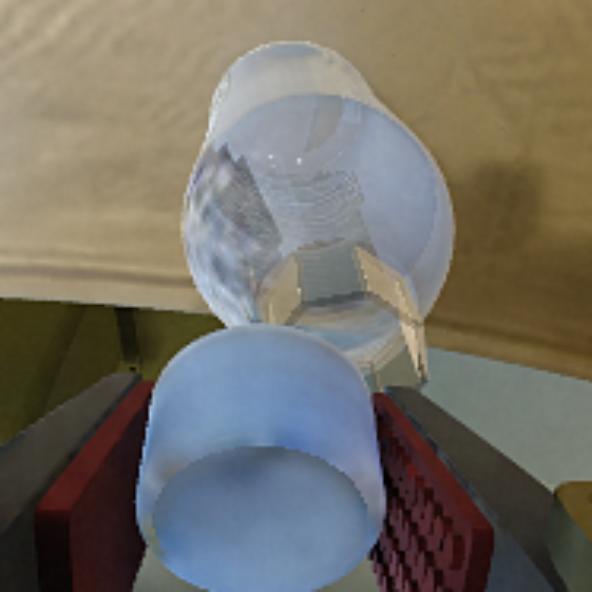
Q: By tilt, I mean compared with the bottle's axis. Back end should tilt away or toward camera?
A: toward

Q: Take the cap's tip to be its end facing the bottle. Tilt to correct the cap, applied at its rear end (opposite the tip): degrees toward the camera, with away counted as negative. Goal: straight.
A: 3°

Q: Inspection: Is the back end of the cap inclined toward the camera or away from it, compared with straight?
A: The back end is inclined 3° away from the camera.

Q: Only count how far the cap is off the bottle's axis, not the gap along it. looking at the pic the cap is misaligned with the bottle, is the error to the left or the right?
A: to the left

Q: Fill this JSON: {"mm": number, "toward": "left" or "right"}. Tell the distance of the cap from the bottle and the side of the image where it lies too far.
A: {"mm": 14, "toward": "left"}

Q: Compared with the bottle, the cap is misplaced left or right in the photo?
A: Left
